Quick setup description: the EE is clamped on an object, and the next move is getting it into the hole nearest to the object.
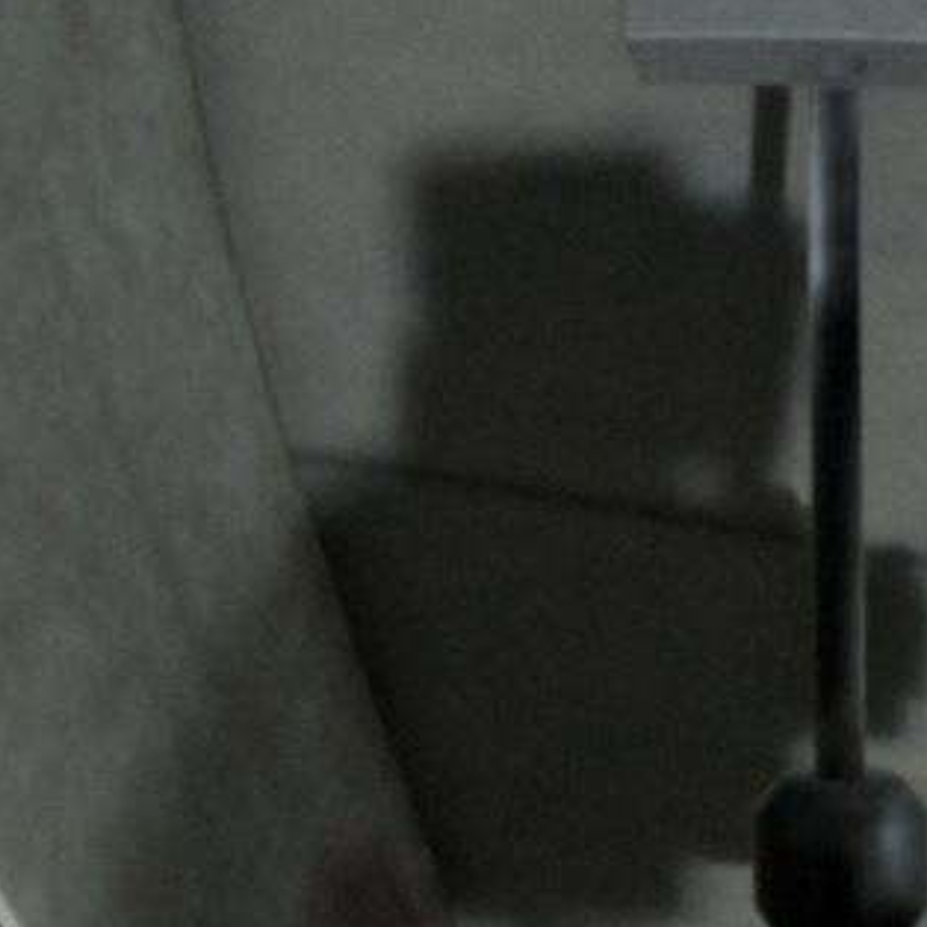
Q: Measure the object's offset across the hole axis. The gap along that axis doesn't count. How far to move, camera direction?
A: 2 mm toward the camera.
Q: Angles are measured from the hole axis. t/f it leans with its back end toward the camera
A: false
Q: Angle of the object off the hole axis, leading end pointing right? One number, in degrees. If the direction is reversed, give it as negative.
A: 0
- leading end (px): [835, 87]
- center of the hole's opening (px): [836, 65]
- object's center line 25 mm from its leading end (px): [831, 300]
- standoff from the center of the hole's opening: 2 mm
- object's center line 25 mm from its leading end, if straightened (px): [831, 297]
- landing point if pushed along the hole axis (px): [835, 71]
